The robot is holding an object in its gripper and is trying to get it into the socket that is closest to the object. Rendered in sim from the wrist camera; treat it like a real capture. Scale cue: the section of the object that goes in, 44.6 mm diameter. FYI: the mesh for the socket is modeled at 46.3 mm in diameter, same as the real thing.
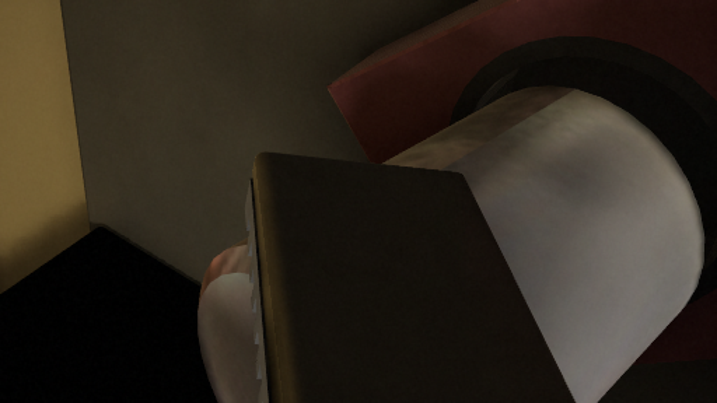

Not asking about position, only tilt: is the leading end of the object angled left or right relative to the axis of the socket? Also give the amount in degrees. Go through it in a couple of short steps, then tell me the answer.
Leading end at (572, 213)
10 mm back along its center line: (538, 240)
If it were straight, that would be at (548, 247)
The difference has a component of 12.3 px left
At about 6.59 px/mm, that's 12.3 / 6.59 = 1.9 mm
Its back end leans asin(1.9 / 10) = 11° that way, so its leading end points right
Final answer: Right, 11 degrees
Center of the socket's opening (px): (586, 186)
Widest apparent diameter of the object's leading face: 278 px
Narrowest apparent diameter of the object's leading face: 209 px
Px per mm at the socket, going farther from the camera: 4.8
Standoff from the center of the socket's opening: 7.3 mm
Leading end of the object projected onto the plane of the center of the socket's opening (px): (588, 191)
